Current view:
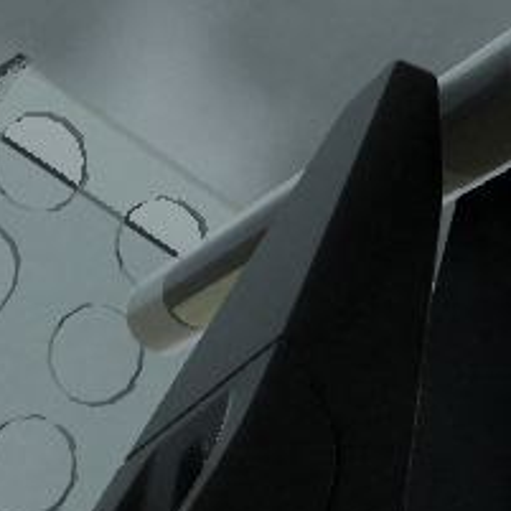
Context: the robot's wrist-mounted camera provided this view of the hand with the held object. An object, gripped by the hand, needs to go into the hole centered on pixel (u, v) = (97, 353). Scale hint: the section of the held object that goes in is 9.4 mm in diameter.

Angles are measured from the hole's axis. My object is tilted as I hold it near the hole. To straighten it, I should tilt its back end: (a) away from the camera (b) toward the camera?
b
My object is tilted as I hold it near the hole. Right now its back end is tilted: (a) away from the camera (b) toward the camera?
a
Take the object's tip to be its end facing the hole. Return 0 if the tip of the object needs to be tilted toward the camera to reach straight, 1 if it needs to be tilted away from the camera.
1
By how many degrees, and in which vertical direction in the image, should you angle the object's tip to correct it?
12.8° up
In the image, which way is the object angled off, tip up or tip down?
Tip down
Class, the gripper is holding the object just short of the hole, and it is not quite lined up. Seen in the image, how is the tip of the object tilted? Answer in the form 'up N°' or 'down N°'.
down 12.8°
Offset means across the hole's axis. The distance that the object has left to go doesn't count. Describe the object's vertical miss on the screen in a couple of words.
Too far up
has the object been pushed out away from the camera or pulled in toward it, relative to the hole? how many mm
pushed out away from the camera, 5.9 mm
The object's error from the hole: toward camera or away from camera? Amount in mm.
Away from camera, 5.9 mm.
